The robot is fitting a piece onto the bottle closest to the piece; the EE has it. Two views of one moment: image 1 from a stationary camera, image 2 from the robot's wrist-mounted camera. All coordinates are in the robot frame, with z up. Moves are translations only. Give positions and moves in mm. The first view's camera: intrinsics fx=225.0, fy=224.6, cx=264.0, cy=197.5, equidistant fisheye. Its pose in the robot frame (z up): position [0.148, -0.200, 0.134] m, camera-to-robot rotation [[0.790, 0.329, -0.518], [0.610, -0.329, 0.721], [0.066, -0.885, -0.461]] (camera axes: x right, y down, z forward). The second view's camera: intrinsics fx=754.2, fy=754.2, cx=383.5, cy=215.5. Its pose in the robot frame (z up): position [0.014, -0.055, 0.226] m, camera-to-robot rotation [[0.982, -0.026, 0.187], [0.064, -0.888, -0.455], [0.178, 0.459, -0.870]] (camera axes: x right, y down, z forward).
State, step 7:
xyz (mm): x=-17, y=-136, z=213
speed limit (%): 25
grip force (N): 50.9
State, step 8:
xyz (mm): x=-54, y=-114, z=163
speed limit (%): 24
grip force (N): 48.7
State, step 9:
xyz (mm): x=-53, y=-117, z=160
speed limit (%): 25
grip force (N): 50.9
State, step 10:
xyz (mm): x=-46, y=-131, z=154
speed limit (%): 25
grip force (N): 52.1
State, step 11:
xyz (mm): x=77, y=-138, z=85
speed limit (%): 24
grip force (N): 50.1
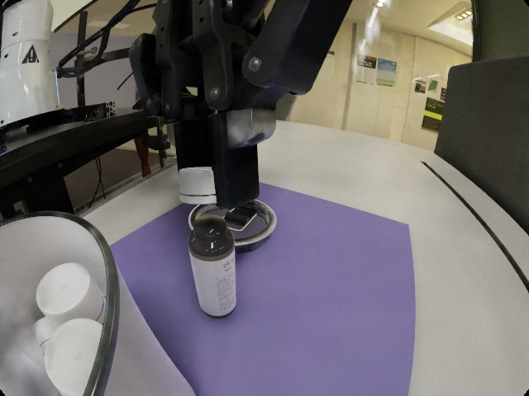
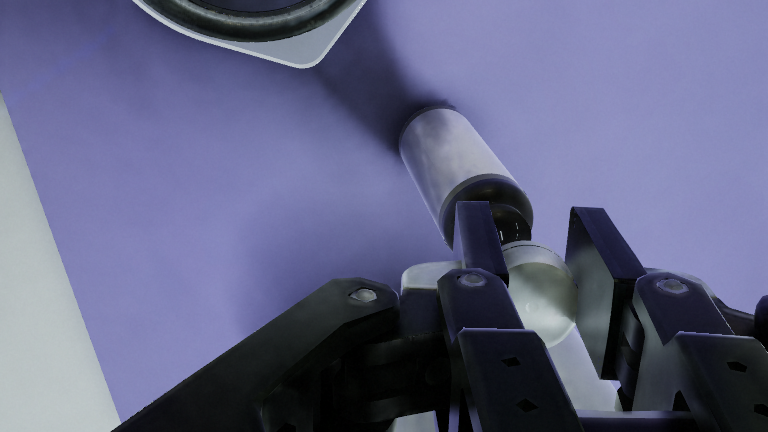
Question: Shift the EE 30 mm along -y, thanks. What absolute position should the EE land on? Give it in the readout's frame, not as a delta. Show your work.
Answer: Now at x=77, y=-138, z=85
Move by x=0, y=-30, z=0
x: 77 + 0 = 77
y: -138 - 30 = -168
z: 85 + 0 = 85
So: x=77, y=-168, z=85
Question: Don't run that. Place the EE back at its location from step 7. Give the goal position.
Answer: x=-17, y=-136, z=213
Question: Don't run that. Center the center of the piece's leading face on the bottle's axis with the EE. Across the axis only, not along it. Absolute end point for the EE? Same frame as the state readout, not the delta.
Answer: x=76, y=-135, z=85
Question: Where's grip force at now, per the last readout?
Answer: 50.1 N
